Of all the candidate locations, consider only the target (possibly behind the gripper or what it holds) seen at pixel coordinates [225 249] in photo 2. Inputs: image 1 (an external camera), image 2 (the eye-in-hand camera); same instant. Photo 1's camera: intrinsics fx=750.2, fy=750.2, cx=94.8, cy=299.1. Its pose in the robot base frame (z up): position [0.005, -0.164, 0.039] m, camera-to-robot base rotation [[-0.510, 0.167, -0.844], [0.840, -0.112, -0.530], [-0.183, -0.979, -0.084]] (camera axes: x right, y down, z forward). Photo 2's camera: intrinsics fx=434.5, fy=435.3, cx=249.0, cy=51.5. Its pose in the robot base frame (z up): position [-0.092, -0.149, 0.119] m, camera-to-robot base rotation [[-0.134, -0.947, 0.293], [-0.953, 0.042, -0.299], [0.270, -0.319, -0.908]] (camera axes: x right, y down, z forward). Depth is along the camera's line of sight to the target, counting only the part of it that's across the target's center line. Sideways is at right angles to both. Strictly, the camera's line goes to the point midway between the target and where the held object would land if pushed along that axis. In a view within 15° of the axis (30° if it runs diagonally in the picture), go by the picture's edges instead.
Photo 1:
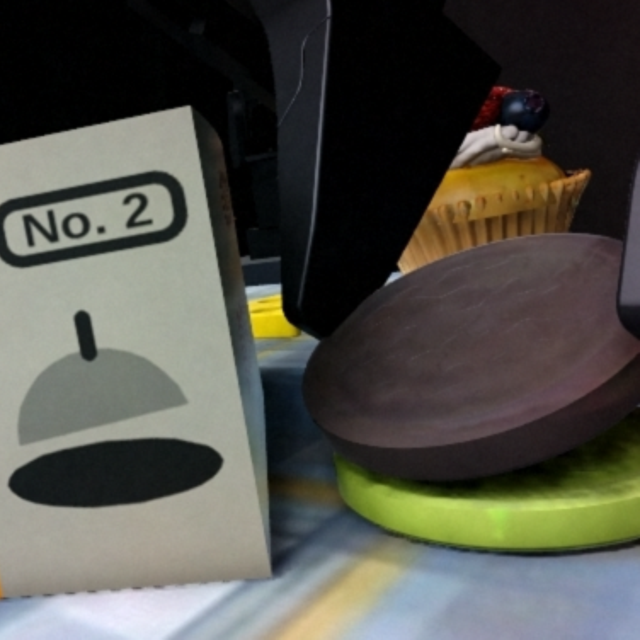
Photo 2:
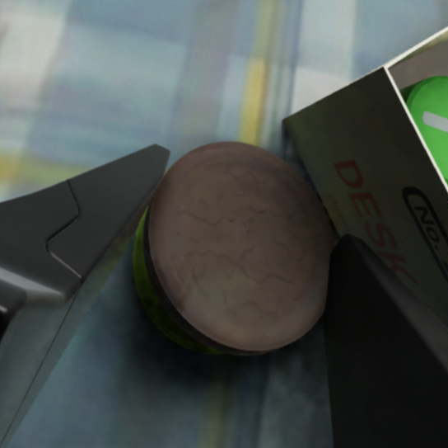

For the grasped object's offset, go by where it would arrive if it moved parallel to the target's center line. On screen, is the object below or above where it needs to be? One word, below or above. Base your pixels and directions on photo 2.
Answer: above
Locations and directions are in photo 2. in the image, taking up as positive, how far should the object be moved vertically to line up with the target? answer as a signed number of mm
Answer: -2.9 mm
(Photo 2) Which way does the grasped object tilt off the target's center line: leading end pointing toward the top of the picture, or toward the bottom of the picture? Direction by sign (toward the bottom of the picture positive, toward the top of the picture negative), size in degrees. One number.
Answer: 23
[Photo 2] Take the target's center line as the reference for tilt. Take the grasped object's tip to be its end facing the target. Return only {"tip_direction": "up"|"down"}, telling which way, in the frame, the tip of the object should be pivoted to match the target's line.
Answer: {"tip_direction": "up"}
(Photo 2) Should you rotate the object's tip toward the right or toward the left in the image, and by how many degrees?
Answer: Toward the right, 9°
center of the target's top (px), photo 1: (498, 438)
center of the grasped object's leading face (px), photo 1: (477, 365)
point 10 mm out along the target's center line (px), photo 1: (488, 367)
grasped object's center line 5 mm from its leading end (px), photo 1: (463, 335)
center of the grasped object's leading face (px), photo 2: (238, 240)
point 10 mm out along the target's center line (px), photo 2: (234, 253)
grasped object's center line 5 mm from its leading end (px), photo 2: (246, 232)
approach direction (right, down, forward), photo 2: [-0.27, 0.32, 0.91]
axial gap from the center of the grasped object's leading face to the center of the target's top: 11.1 mm
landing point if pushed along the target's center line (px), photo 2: (227, 236)
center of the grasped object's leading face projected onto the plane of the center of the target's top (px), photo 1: (489, 445)
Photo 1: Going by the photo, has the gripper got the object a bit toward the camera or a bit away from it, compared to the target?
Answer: A bit toward the camera, 2.7 mm.
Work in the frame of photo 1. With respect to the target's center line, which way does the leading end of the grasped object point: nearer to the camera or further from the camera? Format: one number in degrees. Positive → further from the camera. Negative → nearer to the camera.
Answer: 21
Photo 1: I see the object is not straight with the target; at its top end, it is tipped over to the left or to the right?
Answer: It is tipped to the left.
